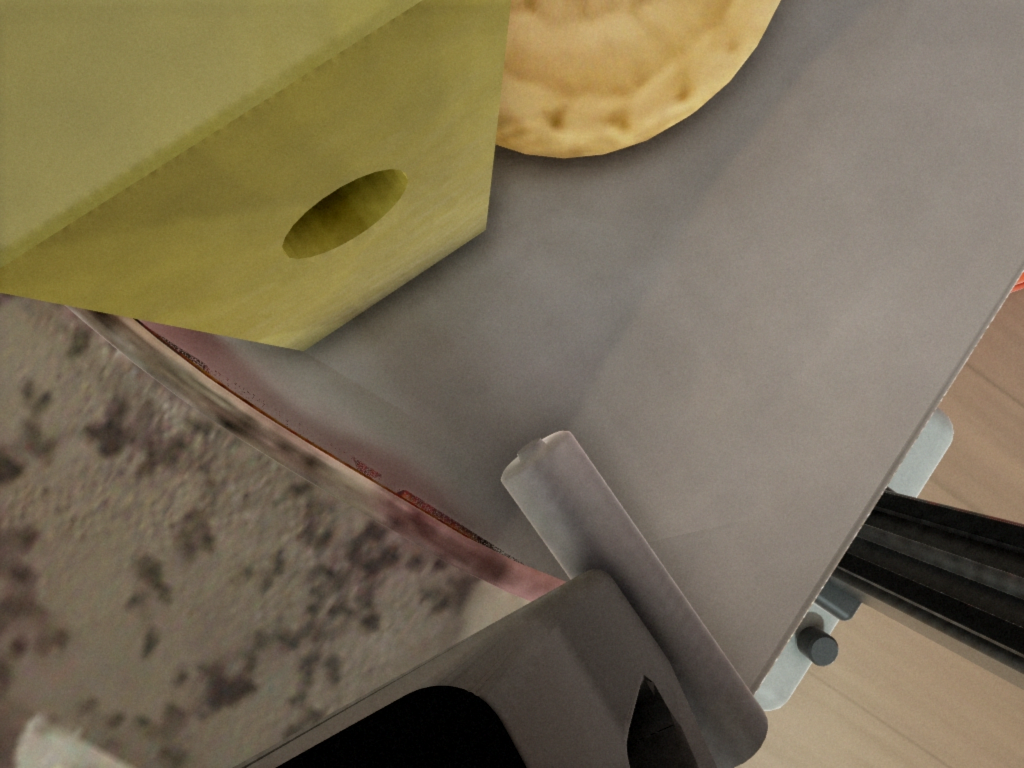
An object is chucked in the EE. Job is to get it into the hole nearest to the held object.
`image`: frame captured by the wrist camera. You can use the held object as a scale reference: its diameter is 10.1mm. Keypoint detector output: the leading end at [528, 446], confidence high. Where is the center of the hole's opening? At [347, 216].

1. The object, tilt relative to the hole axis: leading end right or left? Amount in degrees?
0.6° left
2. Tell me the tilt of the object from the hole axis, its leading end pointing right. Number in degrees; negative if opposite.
-0.6
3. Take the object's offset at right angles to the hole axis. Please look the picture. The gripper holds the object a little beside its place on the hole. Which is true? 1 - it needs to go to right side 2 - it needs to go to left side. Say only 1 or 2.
2
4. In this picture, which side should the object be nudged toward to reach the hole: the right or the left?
It should be nudged toward the left.
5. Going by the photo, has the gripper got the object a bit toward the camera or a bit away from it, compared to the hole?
A bit away from the camera, 7.0 mm.
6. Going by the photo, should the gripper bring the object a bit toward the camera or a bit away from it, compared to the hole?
A bit toward the camera, 7.0 mm.
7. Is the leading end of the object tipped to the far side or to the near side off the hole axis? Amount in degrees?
1.4° to the near side
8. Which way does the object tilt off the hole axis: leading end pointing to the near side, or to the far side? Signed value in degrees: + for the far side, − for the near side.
-1.4
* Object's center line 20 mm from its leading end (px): [621, 579]
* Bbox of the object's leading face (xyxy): [493, 421, 563, 471]
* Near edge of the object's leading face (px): [533, 451]
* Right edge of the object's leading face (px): [563, 421]
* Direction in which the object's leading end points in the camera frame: [-0.57, -0.82, -0.07]
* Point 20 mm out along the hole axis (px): [454, 372]
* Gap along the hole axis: 32.0 mm
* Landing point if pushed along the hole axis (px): [375, 222]
